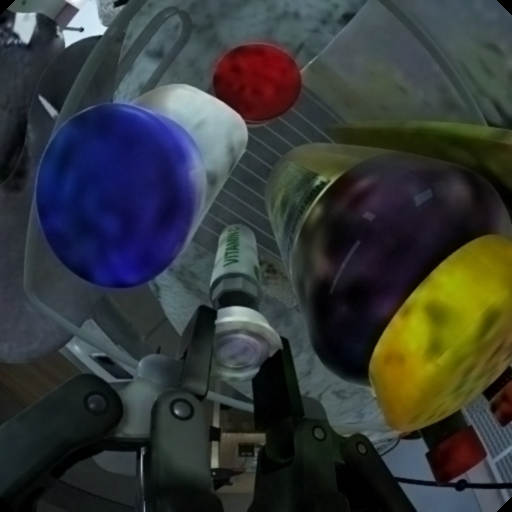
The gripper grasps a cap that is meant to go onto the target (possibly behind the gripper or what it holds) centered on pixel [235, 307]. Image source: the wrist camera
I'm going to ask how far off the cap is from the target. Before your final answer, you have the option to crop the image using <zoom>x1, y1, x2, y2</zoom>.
<zoom>170, 260, 280, 370</zoom>
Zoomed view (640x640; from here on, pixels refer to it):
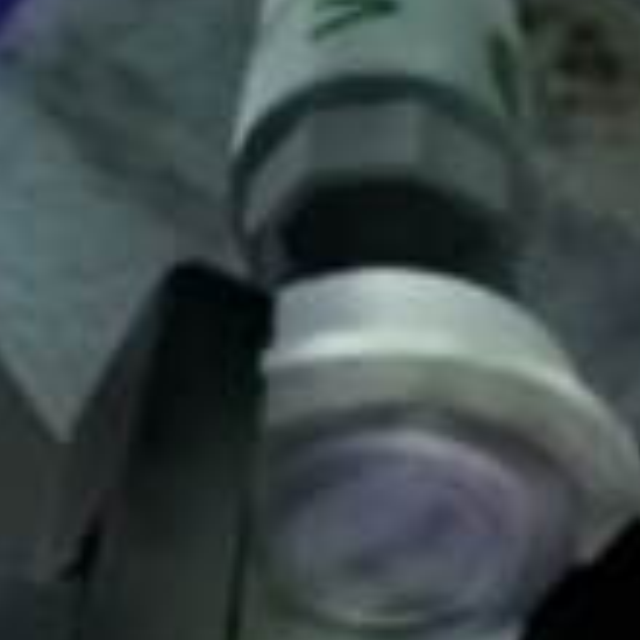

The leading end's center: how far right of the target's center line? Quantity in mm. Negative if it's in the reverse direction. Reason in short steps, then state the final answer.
Leading end at (383, 425), target at (381, 275)
Gap along the axis ≈ 19.2 mm
Pushed straight on, it lands at (385, 261)
Its miss has a component of 3.7 px right
Scale that way ≈ 12.07 px/mm
Offset = 3.7 / 12.07 = 0.3 mm
Answer: 0.3

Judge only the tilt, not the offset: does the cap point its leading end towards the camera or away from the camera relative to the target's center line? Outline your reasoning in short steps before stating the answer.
If it were straight, the cap would be seen about 45° from end-on
It's seen about 41° from end-on
Its back end leans 45 - 41 = 4° towards the camera, so its leading end points away from the camera
Answer: away

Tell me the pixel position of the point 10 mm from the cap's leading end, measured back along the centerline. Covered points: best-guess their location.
(387, 523)

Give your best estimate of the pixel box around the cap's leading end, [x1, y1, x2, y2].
[184, 265, 582, 559]

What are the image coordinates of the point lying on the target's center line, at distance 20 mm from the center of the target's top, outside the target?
(378, 448)

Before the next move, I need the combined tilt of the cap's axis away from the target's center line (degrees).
4°
